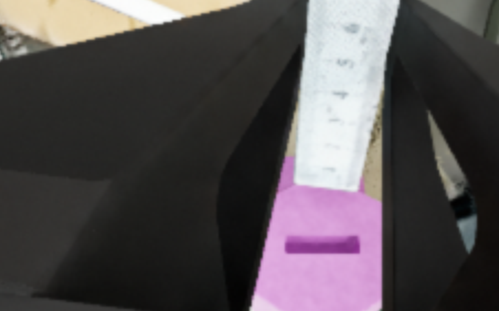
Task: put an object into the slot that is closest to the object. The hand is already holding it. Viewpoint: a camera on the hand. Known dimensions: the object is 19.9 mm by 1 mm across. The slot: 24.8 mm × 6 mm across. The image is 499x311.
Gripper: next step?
Tilt the object's back end 9 deg toward the camera, pivoting on its leading end. Twist it 7 deg counterclockwise, as seen from its back end. Move the object 3 mm right and 9 mm toward the camera. Then push it straight in.
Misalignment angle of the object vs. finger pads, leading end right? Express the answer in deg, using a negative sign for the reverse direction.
0
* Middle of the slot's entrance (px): (322, 244)
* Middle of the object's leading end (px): (325, 188)
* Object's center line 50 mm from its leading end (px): (344, 63)
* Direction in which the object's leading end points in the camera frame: [-0.09, 0.74, 0.66]
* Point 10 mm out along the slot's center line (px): (325, 233)
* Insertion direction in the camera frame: [-0.08, 0.63, 0.77]
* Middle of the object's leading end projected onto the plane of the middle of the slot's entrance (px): (319, 215)
